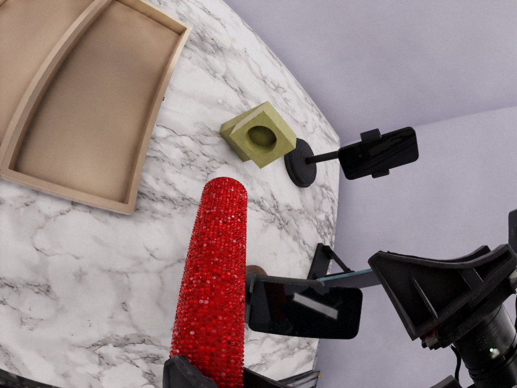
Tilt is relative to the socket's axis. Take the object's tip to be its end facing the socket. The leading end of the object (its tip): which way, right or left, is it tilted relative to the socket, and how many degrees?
Left, 10°
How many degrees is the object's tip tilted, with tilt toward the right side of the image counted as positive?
-10°
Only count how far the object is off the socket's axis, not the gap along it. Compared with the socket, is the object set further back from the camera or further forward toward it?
Further forward
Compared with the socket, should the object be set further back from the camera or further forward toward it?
Further back
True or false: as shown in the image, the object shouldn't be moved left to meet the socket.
True
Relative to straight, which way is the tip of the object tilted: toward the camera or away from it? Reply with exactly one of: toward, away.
away
